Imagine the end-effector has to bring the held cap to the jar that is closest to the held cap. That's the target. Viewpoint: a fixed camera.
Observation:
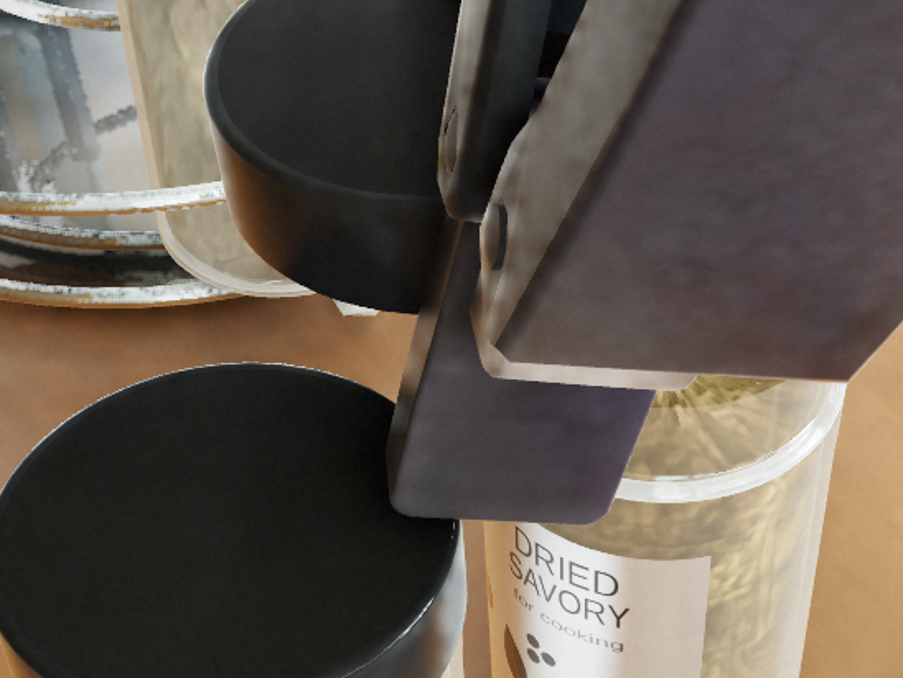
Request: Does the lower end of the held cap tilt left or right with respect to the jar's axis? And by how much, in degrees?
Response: 3° right

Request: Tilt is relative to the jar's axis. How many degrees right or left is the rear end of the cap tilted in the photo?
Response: 3° left.

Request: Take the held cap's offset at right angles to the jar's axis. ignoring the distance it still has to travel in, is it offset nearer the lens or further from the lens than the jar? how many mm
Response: nearer the lens, 8 mm

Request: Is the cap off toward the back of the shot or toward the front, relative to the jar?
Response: Toward the front

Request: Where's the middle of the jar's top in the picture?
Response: [662, 350]

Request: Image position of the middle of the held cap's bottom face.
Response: [457, 162]

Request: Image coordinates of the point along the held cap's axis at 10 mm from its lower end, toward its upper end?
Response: [447, 76]

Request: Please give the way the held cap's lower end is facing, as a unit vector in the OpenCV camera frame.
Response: [-0.01, 0.68, 0.73]

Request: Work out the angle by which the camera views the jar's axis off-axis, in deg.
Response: 46

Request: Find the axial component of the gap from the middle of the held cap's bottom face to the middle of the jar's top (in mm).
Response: 33

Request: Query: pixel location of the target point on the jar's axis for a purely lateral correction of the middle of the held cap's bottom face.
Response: [674, 113]

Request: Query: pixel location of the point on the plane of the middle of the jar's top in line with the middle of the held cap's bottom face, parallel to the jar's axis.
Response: [471, 402]

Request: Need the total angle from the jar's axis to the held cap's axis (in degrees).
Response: 3
